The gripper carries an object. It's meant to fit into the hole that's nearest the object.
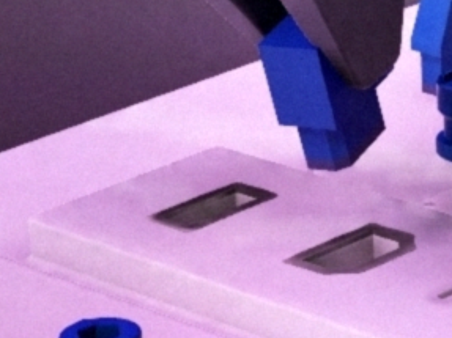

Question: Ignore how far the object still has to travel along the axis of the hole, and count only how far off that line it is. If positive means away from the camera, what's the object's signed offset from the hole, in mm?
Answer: +2 mm

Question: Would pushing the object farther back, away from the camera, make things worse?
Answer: Yes

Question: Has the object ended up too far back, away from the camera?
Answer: Yes

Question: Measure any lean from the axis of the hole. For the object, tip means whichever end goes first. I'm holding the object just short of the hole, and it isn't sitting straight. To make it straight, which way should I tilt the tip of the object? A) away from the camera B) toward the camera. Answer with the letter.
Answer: B

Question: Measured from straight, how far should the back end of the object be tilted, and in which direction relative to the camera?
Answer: 10°, away from the camera

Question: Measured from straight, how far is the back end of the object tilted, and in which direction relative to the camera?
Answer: 10°, toward the camera

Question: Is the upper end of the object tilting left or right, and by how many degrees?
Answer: Left, 10 degrees

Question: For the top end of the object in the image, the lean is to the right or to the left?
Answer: left

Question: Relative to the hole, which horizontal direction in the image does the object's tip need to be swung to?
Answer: Left
